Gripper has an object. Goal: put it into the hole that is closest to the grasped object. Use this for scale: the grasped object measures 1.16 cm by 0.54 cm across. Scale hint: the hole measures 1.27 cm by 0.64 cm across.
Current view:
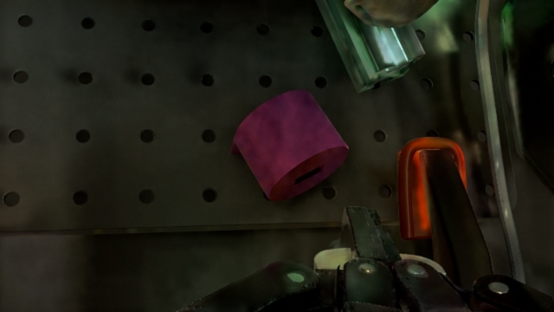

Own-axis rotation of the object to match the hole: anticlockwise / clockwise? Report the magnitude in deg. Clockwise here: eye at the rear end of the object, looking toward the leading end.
8.4° anticlockwise
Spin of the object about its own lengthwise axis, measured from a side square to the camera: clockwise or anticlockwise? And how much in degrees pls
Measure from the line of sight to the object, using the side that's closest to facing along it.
25.3° clockwise
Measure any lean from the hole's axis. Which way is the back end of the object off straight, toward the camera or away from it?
Toward the camera, by 14.2°.
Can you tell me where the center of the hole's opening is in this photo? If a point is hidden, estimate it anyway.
[309, 174]
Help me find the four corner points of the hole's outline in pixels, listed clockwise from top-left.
[295, 178], [324, 163], [322, 170], [294, 185]
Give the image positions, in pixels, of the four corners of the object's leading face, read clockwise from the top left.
[326, 243], [350, 233], [347, 241], [323, 251]
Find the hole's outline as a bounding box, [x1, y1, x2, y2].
[294, 163, 324, 185]
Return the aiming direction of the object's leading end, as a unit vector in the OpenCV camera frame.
[-0.44, -0.70, 0.57]
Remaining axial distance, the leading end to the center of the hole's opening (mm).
27.2 mm
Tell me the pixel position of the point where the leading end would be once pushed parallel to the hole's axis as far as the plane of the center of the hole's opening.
[297, 180]
